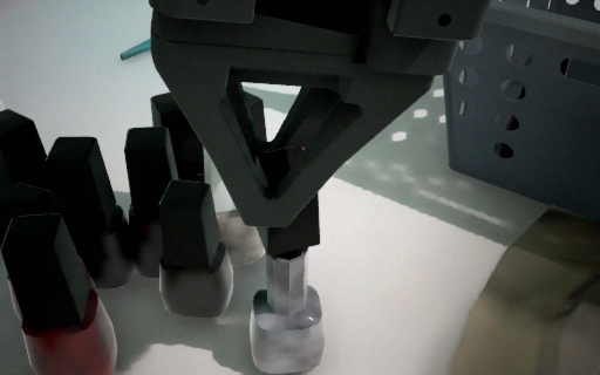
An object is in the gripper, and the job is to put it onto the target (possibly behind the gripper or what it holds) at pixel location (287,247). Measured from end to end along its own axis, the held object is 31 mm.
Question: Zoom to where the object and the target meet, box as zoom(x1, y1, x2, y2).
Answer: zoom(200, 160, 370, 330)
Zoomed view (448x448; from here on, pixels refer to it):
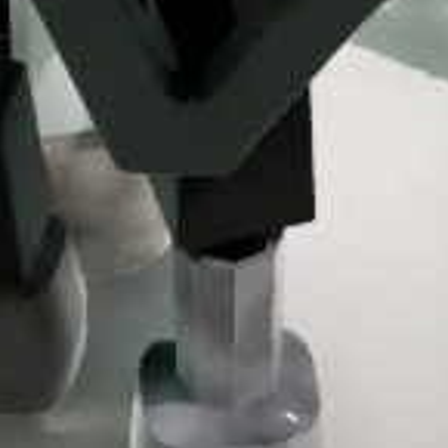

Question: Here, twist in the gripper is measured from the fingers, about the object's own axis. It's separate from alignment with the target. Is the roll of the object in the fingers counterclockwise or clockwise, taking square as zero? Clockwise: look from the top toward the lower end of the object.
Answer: Counterclockwise

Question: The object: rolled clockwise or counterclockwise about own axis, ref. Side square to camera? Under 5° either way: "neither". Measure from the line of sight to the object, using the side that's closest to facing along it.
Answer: Counterclockwise

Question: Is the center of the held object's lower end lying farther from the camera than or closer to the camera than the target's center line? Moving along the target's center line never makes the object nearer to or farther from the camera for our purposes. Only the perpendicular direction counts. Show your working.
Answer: Lower end at (227, 186), target at (229, 229)
Gap along the axis ≈ 4.0 mm
Pushed straight on, it lands at (227, 207)
Its miss has a component of 22.1 px farther from the camera
Scale that way ≈ 5.22 px/mm
Offset = 22.1 / 5.22 = 4.2 mm
=> Farther

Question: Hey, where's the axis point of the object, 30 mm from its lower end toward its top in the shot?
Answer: (226, 9)

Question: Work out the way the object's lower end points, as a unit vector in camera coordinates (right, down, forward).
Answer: [-0.01, 0.77, 0.64]

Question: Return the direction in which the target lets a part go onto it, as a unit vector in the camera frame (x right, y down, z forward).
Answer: [-0.01, 0.77, 0.64]

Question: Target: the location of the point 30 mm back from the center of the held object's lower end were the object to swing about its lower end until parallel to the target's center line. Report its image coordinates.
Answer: (227, 8)
